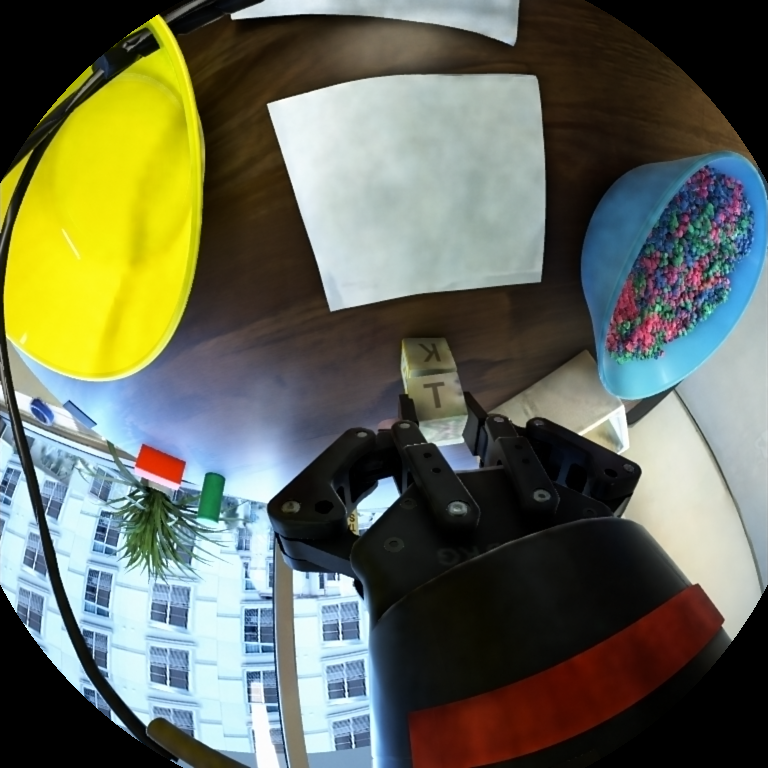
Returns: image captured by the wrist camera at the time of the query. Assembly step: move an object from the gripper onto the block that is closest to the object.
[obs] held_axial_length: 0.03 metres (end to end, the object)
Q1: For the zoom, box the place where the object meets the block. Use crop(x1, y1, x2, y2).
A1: crop(370, 350, 490, 470)
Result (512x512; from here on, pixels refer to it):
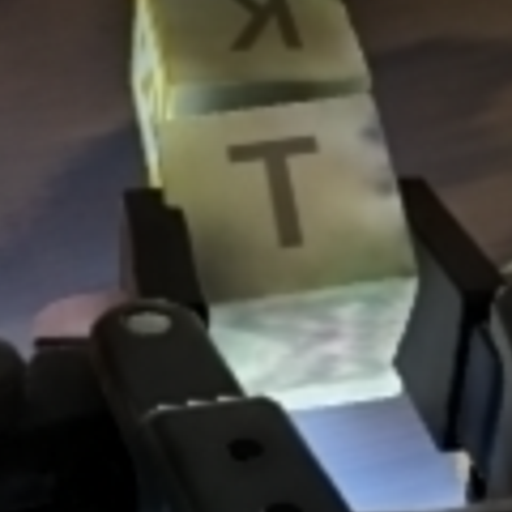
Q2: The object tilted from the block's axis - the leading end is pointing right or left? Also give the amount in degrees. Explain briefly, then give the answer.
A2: Leading end at (265, 174)
30 mm back along its center line: (298, 353)
If it were straight, that would be at (309, 351)
The difference has a component of 11.0 px left
At about 7.78 px/mm, that's 11.0 / 7.78 = 1.4 mm
Its tail end leans asin(1.4 / 30) = 3° that way, so its leading end points right
=> 3 deg right
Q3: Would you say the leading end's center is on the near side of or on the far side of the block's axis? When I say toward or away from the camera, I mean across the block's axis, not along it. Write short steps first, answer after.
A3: Leading end at (265, 174), block at (261, 150)
Gap along the axis ≈ 5.8 mm
Pushed straight on, it lands at (258, 144)
Its miss has a component of 6.8 px to the near side
Scale that way ≈ 4.39 px/mm
Offset = 6.8 / 4.39 = 1.5 mm
=> Near side
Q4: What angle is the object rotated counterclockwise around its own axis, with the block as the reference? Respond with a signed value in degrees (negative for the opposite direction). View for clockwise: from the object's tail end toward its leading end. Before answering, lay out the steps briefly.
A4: Across its leading end, its midline runs from (161, 187) to (368, 161)
Matched to the block, that would run from (161, 177) to (366, 171)
So it's rolled about 9° counterclockwise
=> 9
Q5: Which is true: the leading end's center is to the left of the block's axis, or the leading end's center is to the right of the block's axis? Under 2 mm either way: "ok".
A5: ok
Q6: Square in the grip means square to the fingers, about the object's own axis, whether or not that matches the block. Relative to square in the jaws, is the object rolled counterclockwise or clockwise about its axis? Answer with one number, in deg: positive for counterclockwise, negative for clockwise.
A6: 8
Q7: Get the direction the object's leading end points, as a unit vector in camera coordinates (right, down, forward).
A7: [-0.04, -0.75, 0.66]
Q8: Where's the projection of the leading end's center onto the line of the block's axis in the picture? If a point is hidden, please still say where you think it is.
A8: (269, 180)
